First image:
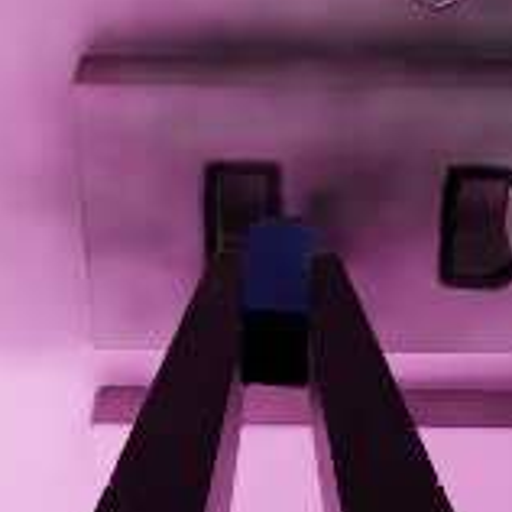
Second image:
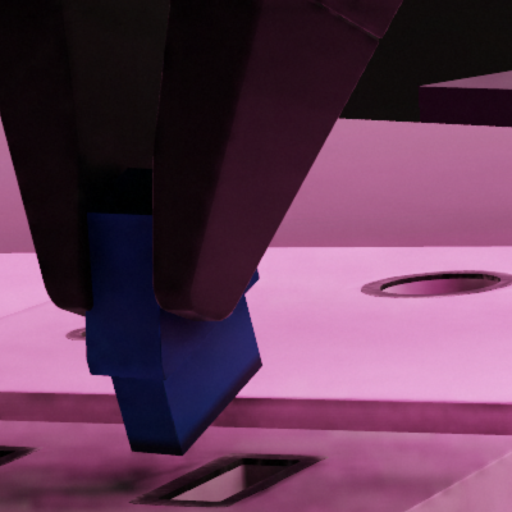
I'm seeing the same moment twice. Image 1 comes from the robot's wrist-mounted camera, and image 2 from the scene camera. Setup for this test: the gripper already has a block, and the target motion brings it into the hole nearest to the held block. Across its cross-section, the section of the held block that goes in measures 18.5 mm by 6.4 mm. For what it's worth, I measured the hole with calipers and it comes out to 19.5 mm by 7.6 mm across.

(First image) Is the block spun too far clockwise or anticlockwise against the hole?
clockwise
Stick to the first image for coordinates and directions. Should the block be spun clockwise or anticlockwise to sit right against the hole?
anticlockwise
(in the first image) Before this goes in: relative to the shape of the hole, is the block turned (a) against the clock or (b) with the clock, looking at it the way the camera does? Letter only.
b
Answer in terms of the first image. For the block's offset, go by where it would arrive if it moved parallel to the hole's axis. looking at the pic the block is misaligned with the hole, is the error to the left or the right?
to the right
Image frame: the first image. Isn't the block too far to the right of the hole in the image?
Yes
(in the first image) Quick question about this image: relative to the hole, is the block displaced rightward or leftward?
It's displaced rightward.
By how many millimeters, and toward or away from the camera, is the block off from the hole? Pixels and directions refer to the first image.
3.8 mm away from the camera.
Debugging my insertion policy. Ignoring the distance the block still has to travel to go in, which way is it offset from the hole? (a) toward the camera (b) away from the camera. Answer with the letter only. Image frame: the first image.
b
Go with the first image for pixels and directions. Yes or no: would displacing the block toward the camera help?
Yes
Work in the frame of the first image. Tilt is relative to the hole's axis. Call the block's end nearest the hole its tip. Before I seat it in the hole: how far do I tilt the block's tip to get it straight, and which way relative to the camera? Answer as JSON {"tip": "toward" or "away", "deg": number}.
{"tip": "toward", "deg": 20}
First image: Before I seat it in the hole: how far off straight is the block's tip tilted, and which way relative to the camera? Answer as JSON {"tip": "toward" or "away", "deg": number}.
{"tip": "away", "deg": 20}
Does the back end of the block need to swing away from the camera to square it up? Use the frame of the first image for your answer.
Yes
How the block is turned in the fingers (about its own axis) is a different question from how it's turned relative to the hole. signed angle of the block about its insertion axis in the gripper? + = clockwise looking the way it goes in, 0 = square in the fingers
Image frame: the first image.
+5°
